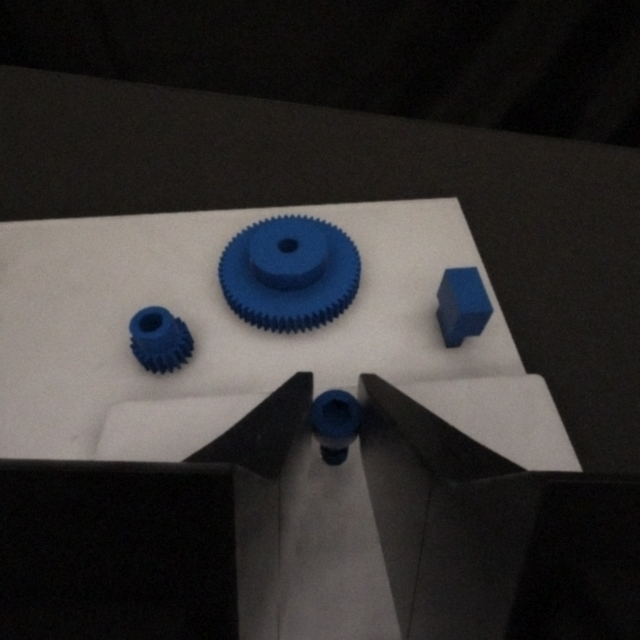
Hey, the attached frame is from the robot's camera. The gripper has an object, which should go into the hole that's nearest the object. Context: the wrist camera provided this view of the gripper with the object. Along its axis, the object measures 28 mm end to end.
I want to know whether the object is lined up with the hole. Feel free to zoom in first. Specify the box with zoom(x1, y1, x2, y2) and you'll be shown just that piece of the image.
zoom(260, 410, 360, 510)
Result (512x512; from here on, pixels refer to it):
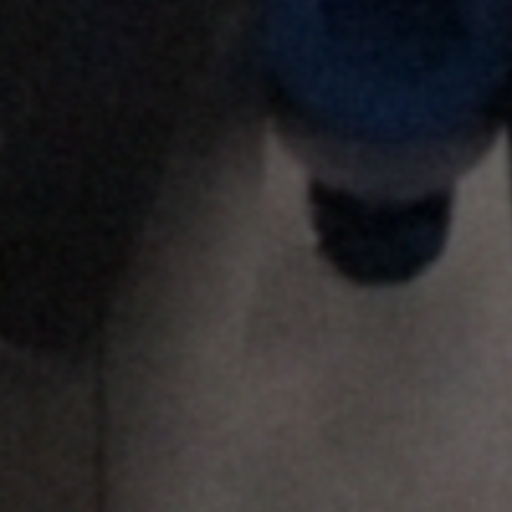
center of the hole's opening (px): (375, 211)
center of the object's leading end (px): (380, 214)
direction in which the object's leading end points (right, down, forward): [0.01, 0.59, 0.81]
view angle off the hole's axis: 18°
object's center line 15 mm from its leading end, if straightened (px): (385, 121)
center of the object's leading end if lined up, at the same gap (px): (378, 166)
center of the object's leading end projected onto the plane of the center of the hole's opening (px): (378, 257)
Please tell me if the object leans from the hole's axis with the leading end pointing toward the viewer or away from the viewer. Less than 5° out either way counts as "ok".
ok
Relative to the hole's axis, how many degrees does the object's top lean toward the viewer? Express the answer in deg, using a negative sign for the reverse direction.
-1
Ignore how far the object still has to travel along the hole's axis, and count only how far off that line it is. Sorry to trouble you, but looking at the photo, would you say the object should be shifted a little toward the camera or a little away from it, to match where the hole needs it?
away
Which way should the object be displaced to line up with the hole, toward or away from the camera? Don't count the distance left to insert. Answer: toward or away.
away
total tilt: 1°
